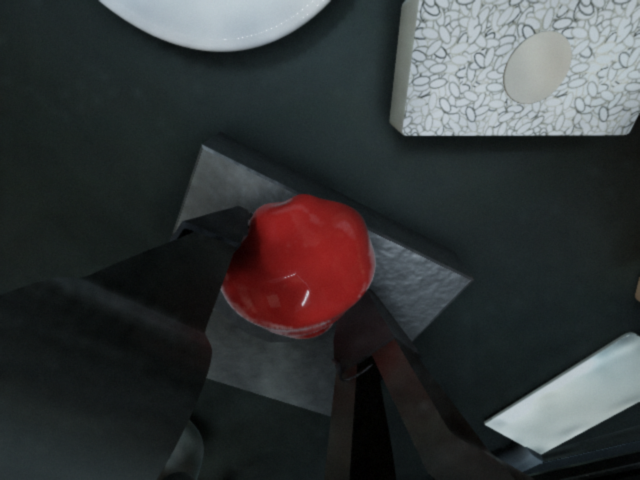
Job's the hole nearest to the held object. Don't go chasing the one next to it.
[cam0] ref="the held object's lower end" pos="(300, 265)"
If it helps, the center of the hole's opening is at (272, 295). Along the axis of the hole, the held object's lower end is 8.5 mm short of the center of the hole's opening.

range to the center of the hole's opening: 13.0 cm
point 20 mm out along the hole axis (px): (265, 332)
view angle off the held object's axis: 34.1°
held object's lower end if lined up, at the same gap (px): (269, 309)
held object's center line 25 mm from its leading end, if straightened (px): (294, 315)
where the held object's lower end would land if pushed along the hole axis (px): (301, 252)
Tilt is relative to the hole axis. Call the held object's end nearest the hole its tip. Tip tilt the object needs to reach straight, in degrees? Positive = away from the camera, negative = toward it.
-2.1°
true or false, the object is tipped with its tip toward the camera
false
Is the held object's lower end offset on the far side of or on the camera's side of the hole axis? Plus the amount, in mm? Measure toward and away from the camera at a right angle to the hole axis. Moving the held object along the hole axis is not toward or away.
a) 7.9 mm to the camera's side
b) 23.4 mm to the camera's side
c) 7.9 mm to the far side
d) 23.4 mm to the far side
b
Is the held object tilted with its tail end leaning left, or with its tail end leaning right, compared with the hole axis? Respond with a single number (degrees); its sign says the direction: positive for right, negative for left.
5.8
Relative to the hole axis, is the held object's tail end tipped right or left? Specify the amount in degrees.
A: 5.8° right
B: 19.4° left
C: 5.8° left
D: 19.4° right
A
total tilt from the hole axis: 6.2°
